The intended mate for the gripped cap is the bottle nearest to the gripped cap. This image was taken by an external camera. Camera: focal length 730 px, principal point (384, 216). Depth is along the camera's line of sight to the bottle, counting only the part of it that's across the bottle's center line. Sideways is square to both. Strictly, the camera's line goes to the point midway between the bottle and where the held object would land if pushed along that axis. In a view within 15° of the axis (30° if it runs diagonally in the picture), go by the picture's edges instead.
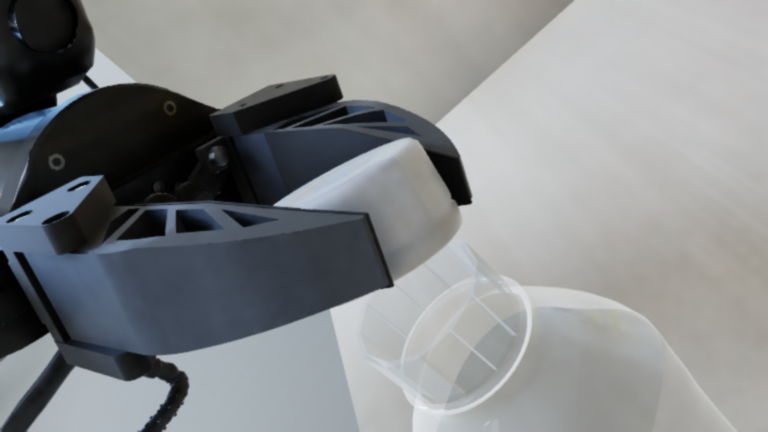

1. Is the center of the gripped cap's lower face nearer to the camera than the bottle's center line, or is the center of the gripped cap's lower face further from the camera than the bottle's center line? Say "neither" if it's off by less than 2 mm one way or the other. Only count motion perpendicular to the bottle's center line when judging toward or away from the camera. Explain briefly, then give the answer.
Leading end at (379, 260), bottle at (413, 299)
Gap along the axis ≈ 14.5 mm
Pushed straight on, it lands at (420, 296)
Its miss has a component of 3.6 px nearer to the camera
Scale that way ≈ 2.52 px/mm
Offset = 3.6 / 2.52 = 1.4 mm
So: neither

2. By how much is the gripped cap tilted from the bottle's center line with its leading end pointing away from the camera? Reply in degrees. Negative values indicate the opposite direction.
-16

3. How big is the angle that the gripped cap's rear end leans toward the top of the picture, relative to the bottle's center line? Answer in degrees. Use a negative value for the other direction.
20
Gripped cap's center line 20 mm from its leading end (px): (336, 180)
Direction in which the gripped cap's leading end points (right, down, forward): [0.46, 0.87, 0.20]
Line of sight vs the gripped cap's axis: 76 degrees
